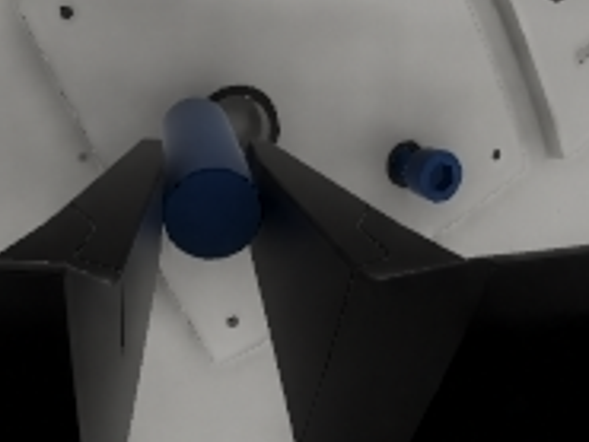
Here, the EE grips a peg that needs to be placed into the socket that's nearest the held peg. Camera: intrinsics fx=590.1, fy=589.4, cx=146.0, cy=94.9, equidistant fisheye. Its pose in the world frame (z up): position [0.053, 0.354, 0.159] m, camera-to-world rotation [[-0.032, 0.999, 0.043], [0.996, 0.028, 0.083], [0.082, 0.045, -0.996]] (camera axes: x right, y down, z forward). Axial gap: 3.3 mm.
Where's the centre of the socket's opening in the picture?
[237, 129]
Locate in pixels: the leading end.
[195, 129]
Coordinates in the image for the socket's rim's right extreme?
[270, 129]
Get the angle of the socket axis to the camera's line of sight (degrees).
15°
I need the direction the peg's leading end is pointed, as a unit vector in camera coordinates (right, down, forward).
[0.02, -0.21, 0.98]
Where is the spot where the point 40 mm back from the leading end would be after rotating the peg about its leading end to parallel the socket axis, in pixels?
[233, 153]
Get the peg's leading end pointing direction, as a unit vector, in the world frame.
[-0.17, 0.10, -0.98]
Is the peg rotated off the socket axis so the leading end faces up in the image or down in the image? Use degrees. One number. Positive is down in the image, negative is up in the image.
-10
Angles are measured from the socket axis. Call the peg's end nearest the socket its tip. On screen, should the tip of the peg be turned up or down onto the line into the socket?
down
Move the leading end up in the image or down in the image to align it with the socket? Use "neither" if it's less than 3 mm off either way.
neither
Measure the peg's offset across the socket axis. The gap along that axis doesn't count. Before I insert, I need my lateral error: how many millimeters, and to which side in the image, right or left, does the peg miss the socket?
11.0 mm, left
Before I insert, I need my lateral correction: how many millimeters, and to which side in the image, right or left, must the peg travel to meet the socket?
11.0 mm, right
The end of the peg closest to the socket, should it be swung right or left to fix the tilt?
It should be swung left.
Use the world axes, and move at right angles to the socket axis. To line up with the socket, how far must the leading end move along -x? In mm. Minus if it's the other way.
-0.2
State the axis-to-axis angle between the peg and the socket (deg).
11°
